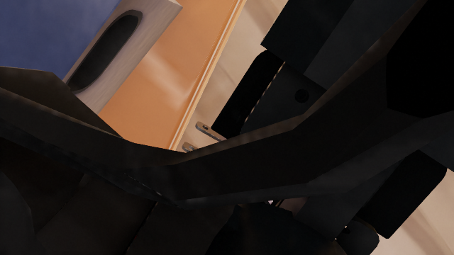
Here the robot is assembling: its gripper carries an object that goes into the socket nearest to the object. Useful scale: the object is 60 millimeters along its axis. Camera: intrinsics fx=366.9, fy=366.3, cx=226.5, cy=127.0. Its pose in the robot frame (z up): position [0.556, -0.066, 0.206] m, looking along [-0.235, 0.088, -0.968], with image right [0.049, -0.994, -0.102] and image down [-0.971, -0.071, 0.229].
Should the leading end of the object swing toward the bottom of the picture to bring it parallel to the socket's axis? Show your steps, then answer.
Leading end at [189, 134]
10 mm back along its center line: [207, 144]
If it were straight, that would be at [205, 148]
The difference has a component of 4.3 px toward the top of the picture
At about 2.15 px/mm, that's 4.3 / 2.15 = 2.0 mm
Its rear end leans asin(2.0 / 10) = 12° that way, so its leading end points toward the bottom of the picture
So: no
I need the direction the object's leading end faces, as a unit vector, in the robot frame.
[0.48, 0.86, 0.17]
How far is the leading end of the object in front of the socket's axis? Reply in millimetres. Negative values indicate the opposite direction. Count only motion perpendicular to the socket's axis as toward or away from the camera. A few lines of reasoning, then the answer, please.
Leading end at [189, 134], socket at [103, 54]
Gap along the axis ≈ 53.4 mm
Pushed straight in, it lands at [100, 56]
Its miss has a component of 1.1 px toward the viewer
Scale that way ≈ 0.68 px/mm
Offset = 1.1 / 0.68 = 1.6 mm
So: 1.6
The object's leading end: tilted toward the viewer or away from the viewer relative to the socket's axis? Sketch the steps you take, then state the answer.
If it were straight, the object would be seen about 91° from end-on
It's seen about 97° from end-on
Its rear end leans 97 - 91 = 6° away from the viewer, so its leading end points toward the viewer
So: toward
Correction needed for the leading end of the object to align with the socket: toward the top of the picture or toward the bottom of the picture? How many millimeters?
up, 2.0 mm
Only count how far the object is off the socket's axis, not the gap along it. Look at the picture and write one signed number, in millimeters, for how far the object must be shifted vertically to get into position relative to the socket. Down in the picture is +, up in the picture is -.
-2.0 mm
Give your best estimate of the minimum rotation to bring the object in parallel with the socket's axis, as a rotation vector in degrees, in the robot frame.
[-7, 6, -9]
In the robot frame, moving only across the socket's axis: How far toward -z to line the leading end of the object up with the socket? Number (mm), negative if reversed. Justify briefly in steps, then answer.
Move toward the bottom of the picture ≈ -2.0 mm, along [-0.74, 0.59, 0.31]
Move away from the viewer ≈ 1.7 mm, along [-0.24, 0.19, -0.95]
z: -2.0 × 0.31 + 1.7 × -0.95 = -2.2 mm
So: 2.2
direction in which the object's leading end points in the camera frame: [-0.85, -0.49, -0.20]
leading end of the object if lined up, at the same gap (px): [192, 131]
